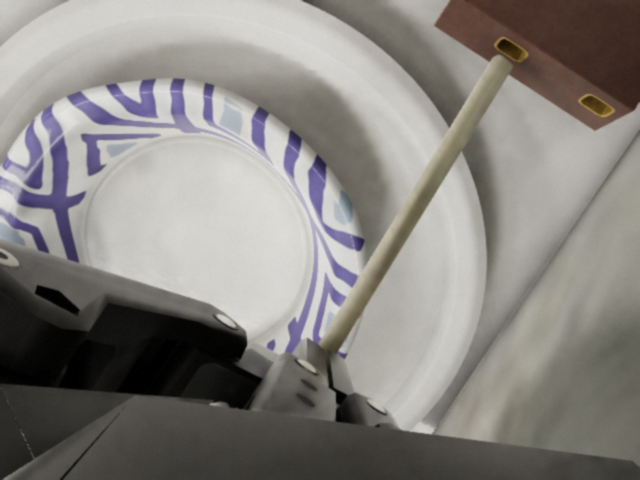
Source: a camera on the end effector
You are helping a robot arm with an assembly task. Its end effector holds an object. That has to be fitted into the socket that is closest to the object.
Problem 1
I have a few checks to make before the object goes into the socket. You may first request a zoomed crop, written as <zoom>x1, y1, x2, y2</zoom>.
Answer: <zoom>430, 10, 550, 130</zoom>
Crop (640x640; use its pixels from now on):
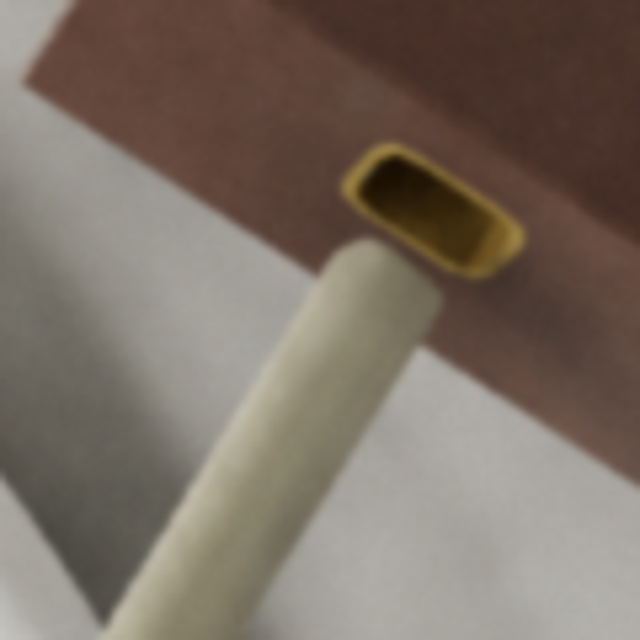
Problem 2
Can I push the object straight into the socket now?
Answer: No. Roll the object 10° counterclockwise, as seen from its rear end. Then push it straight in.
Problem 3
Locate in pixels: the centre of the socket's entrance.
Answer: (432, 212)
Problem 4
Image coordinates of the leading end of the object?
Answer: (392, 273)
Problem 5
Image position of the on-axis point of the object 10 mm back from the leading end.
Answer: (303, 419)
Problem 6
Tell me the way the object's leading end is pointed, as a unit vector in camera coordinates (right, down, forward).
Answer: [0.53, -0.83, 0.15]
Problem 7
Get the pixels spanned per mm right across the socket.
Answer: 18.2
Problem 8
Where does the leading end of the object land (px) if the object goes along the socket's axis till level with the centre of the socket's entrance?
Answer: (431, 209)
